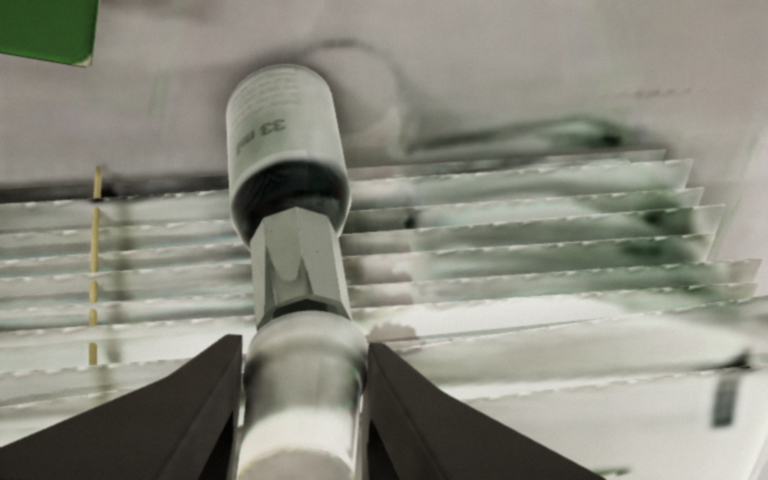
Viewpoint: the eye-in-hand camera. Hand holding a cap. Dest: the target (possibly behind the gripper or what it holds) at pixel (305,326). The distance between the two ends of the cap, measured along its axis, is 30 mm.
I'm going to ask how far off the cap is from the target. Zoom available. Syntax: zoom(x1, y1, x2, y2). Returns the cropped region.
zoom(150, 190, 440, 480)
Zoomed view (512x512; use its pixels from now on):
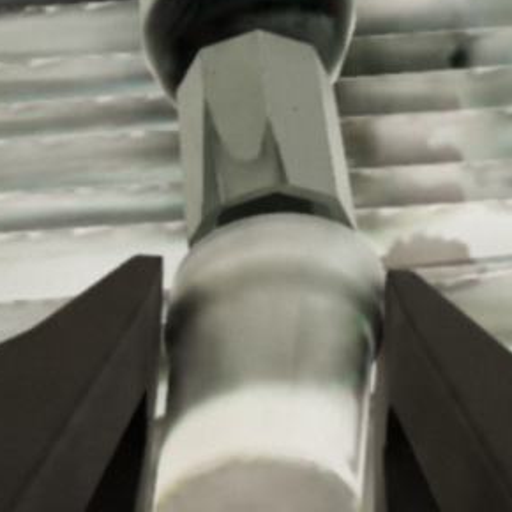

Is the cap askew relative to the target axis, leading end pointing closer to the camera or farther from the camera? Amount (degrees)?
6.4° farther

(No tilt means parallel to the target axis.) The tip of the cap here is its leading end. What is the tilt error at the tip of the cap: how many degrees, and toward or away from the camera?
6.4° away from the camera

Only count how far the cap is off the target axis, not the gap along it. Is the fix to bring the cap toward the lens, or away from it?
Toward the lens, 2.6 mm.

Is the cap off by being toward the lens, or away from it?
Away from the lens, 2.6 mm.

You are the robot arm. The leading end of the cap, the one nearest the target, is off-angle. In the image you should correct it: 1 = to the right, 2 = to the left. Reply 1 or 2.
2
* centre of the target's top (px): [273, 241]
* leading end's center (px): [279, 285]
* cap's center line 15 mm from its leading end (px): [268, 395]
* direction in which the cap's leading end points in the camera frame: [0.00, -0.60, 0.80]
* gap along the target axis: 3.6 mm
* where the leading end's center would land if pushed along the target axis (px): [275, 258]
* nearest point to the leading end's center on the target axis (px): [277, 268]
